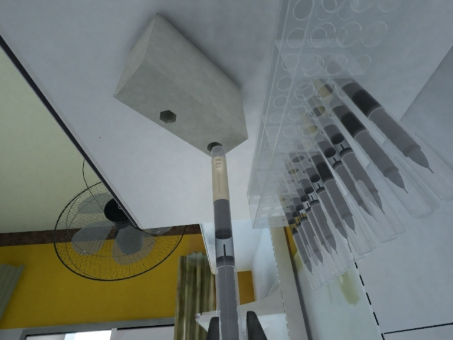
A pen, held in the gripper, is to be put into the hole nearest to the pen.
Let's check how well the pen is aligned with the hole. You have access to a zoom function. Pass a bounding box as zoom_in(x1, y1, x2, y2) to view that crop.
zoom_in(150, 110, 250, 210)
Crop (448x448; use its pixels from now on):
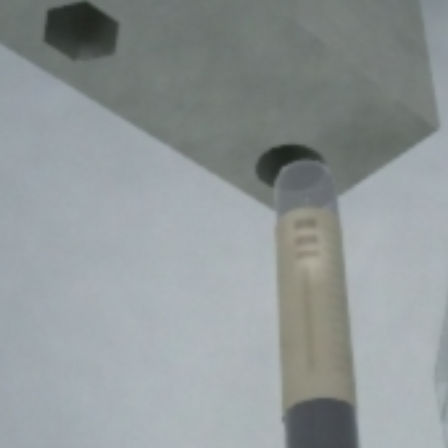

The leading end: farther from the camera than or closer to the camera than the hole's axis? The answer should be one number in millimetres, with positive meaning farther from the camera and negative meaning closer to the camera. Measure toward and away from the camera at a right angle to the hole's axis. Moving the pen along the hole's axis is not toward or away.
-8.2

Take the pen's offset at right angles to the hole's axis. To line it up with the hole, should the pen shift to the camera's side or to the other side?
the other side

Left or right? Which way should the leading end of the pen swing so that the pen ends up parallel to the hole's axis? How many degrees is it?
1° right

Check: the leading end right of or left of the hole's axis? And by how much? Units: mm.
2.2 mm right

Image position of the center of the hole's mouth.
(290, 168)

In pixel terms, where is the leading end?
(304, 174)

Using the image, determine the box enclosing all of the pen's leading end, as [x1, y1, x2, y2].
[276, 155, 332, 193]

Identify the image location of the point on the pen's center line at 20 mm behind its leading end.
(311, 276)

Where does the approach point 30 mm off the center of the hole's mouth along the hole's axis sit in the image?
(296, 314)

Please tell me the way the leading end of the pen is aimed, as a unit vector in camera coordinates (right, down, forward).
[-0.07, -0.79, 0.60]

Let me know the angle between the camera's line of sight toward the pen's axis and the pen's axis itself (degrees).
48

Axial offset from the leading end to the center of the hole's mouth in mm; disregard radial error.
9.0 mm

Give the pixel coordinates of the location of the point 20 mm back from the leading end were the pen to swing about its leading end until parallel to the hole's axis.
(309, 276)

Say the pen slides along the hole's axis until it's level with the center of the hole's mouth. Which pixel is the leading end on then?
(302, 133)
